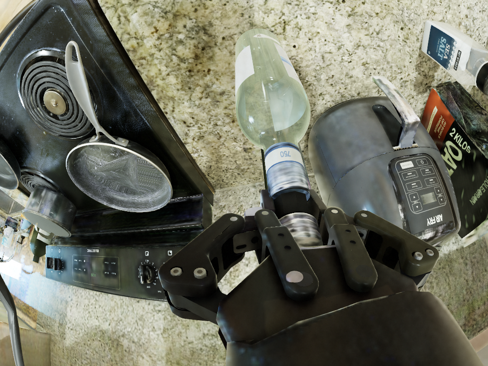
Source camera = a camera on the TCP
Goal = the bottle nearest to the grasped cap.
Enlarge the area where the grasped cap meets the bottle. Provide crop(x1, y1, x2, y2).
crop(240, 180, 340, 280)
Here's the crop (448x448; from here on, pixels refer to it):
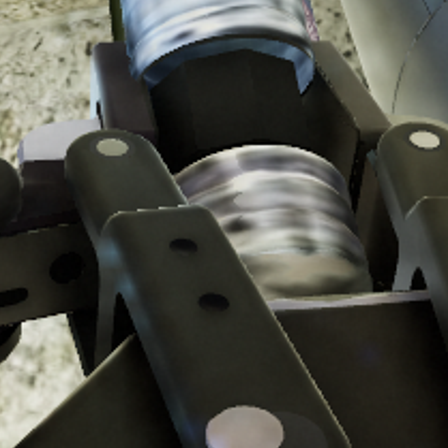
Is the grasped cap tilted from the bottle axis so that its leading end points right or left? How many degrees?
1° left
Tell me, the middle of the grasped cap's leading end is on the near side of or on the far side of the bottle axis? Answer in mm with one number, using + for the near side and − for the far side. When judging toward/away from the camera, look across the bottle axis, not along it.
1.7
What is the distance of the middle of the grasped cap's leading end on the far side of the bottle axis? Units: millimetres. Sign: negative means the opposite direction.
-1.7
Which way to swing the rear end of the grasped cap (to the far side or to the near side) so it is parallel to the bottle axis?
far side
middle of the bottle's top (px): [239, 175]
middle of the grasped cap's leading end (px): [248, 211]
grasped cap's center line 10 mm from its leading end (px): [258, 266]
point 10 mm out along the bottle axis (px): [248, 237]
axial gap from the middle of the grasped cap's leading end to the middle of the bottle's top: 6.6 mm
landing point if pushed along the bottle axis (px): [242, 170]
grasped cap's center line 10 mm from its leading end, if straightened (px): [257, 275]
